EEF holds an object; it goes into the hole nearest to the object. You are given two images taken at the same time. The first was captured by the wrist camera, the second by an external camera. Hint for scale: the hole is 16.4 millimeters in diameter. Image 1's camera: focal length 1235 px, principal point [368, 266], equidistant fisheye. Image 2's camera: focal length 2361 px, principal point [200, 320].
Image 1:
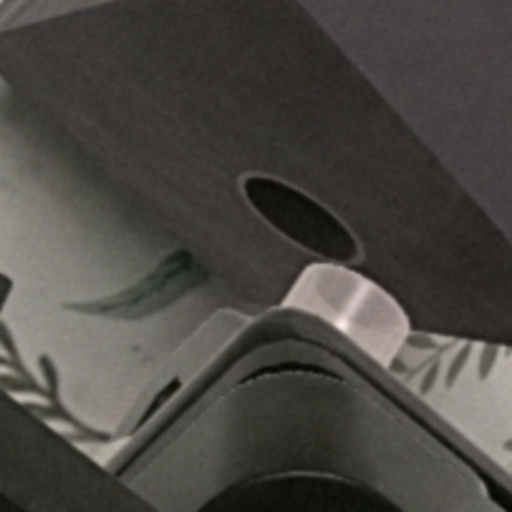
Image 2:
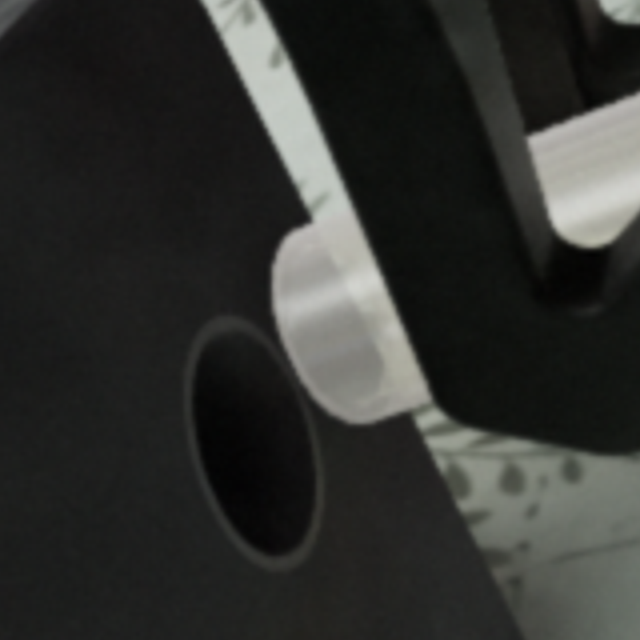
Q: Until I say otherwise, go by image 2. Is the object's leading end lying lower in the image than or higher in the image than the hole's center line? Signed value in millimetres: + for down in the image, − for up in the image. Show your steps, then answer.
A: Leading end at [333, 325], hole at [256, 442]
Gap along the axis ≈ 3.0 mm
Pushed straight in, it lands at [298, 336]
Its miss has a component of 90.6 px up in the image
Scale that way ≈ 13.87 px/mm
Offset = 90.6 / 13.87 = 6.5 mm
So: -6.5

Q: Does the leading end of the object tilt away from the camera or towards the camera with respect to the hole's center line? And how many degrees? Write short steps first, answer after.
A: Leading end at [333, 325]
20 mm back along its center line: [568, 238]
If it were straight, that would be at [582, 253]
The difference has a component of 8.3 px towards the camera
At about 4.98 px/mm, that's 8.3 / 4.98 = 1.7 mm
Its rear end leans asin(1.7 / 20) = 5° that way, so its leading end points away from the camera
So: 5° away

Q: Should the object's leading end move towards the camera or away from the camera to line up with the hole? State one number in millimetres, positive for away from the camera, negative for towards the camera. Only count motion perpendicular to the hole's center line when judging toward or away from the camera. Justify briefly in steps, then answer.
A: Image 2: leading end at [333, 325], hole at [256, 442]
Image 1: leading end at [356, 301], hole at [300, 219]
Let g be the gap along the axis, d the offset away from image 2's camera, and s the offset downward in image 2
s ≈ -6.5 mm
In image 2 it looks 7.7 mm out along the axis: 0.88 g + 0.48 d + 0.01 s = 7.7
In image 1 it looks 11.6 mm across the axis (right is positive): 0.59 d - 0.81 s = 11.6
Solving: g = 3.0 mm, d = 10.7 mm
So: -10.7
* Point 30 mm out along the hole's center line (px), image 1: [161, 422]
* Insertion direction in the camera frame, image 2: [-0.84, 0.25, 0.48]
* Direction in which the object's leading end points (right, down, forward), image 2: [-0.78, 0.30, 0.55]
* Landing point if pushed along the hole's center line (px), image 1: [369, 282]

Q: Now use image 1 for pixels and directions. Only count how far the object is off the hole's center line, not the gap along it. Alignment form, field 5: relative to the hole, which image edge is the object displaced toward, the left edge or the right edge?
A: Right edge

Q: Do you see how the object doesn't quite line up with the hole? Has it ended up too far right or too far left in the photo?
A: It's ended up too far right.
